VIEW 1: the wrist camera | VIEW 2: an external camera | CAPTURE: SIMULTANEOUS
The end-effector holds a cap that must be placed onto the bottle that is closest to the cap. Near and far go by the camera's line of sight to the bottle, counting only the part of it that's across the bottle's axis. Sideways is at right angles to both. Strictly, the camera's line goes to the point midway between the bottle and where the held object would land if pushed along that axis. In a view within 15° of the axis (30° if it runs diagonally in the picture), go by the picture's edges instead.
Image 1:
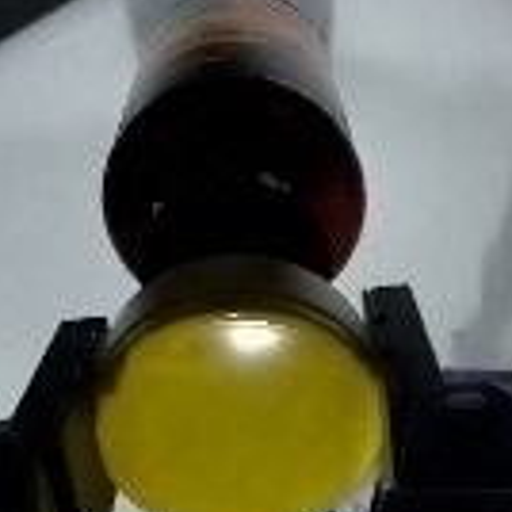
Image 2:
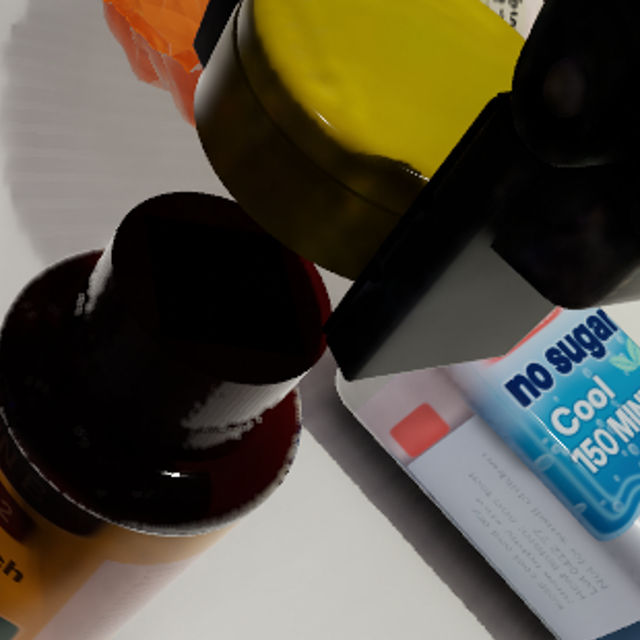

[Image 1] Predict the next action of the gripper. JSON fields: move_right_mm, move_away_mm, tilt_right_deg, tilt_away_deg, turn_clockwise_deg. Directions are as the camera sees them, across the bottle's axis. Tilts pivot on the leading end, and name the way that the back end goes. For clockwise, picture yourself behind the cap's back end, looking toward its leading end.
{"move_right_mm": -0.6, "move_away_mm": -4.3, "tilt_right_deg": 0, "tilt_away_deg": -1, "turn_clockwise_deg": 0}
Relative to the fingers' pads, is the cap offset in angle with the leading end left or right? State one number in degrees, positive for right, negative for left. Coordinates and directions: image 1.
0
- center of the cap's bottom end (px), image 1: x=239, y=373
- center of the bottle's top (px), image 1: x=235, y=268
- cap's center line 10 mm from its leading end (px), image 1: x=239, y=414
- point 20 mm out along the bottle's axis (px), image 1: x=234, y=331
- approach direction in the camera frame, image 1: [-0.05, -0.52, 0.85]
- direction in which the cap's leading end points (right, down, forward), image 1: [-0.06, -0.54, 0.84]
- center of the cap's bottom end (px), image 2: x=347, y=156
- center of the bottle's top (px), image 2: x=223, y=282
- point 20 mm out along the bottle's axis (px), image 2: x=297, y=183
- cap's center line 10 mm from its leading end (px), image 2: x=398, y=93
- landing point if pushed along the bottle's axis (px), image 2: x=251, y=281
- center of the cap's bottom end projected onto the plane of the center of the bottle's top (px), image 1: x=238, y=291
